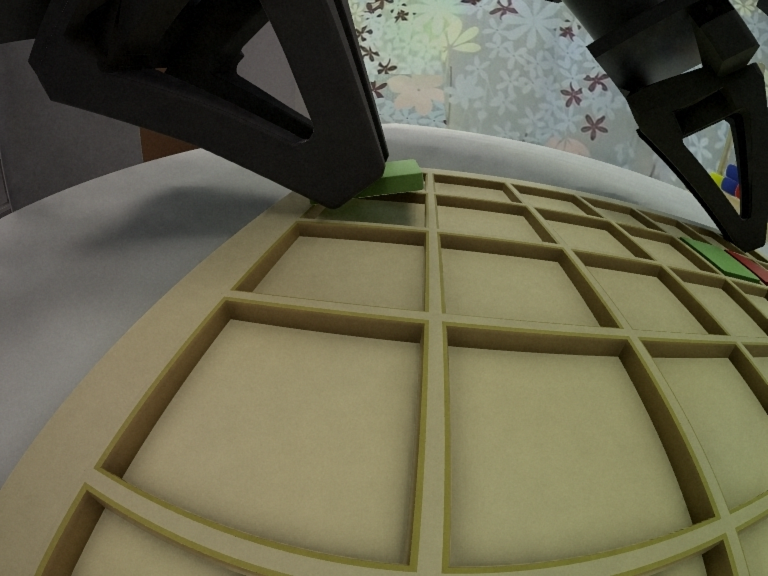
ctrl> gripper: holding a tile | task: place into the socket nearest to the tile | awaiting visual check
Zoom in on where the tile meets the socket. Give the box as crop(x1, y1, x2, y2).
crop(260, 70, 470, 280)
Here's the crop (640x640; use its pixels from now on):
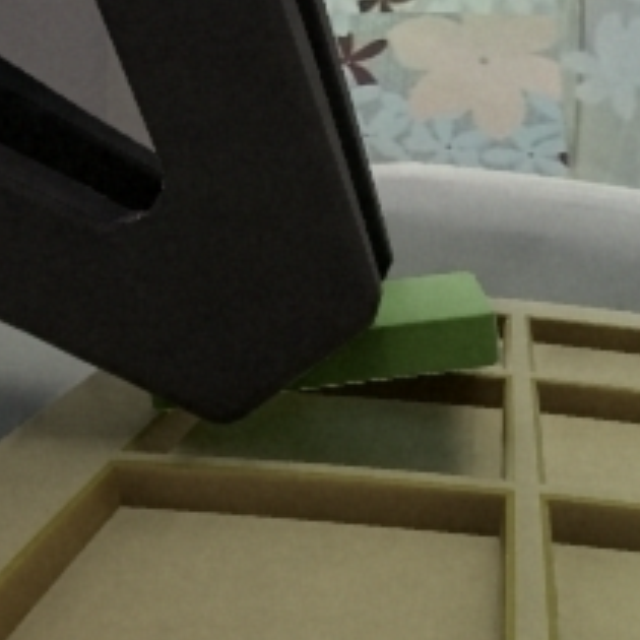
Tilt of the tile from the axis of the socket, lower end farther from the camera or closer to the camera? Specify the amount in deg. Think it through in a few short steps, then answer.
If it were straight, the tile would be seen about 76° from end-on
It's seen about 79° from end-on
Its upper end leans 79 - 76 = 3° farther from the camera, so its lower end points closer to the camera
So: 3° closer
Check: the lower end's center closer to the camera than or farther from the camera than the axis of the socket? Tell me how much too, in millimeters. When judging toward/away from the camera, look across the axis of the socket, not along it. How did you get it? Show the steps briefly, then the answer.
Lower end at (333, 353), socket at (342, 405)
Gap along the axis ≈ 3.3 mm
Pushed straight in, it lands at (332, 393)
Its miss has a component of 11.7 px farther from the camera
Scale that way ≈ 3.49 px/mm
Offset = 11.7 / 3.49 = 3.4 mm
So: 3.4 mm farther
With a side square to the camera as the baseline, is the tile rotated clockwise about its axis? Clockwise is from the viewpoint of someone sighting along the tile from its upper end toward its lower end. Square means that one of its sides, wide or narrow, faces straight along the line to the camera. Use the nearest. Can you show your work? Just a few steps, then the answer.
Across its lower end, its midline runs from (183, 376) to (488, 335)
Square to the camera, that would run from (181, 379) to (486, 333)
So it's rolled about 5° clockwise
So: yes
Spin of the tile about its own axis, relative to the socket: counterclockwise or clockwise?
counterclockwise
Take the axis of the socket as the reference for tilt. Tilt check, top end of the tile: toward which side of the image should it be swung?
Right
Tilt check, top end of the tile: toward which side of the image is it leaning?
Left
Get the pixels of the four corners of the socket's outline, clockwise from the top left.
(129, 449), (225, 356), (506, 376), (506, 477)
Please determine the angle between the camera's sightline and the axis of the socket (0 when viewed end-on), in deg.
73
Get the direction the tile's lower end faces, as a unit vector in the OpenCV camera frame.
[0.13, 0.87, 0.47]
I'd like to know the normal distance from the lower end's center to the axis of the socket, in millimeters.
3.4
